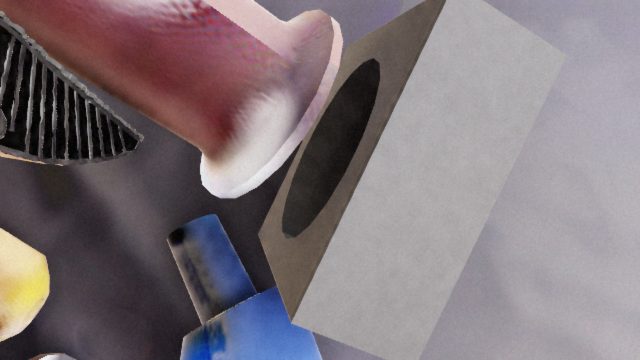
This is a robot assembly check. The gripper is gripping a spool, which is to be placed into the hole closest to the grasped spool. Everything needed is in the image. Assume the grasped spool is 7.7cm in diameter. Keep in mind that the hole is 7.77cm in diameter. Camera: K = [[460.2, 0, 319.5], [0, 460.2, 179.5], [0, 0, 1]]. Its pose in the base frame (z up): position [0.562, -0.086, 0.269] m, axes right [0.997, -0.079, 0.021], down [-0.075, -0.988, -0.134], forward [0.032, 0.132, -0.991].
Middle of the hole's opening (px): (326, 147)
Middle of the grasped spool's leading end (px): (268, 104)
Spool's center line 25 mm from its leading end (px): (211, 66)
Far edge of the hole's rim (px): (309, 138)
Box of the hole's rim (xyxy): [282, 58, 379, 237]
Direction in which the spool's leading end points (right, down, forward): [0.72, 0.44, 0.53]
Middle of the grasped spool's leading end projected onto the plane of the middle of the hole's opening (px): (334, 138)
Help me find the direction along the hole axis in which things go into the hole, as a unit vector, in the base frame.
[0.85, -0.45, -0.28]
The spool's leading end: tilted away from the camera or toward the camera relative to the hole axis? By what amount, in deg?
17 degrees away
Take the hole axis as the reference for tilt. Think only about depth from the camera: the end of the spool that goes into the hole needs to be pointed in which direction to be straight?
Toward the camera
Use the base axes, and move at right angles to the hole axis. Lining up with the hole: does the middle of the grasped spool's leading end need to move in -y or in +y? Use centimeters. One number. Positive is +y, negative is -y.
-0.3
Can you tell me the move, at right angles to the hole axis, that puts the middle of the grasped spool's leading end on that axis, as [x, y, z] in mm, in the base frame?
[-3.2, -2.5, -5.6]
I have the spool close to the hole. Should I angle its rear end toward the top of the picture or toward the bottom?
Bottom
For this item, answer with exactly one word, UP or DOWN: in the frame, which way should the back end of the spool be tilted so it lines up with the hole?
DOWN
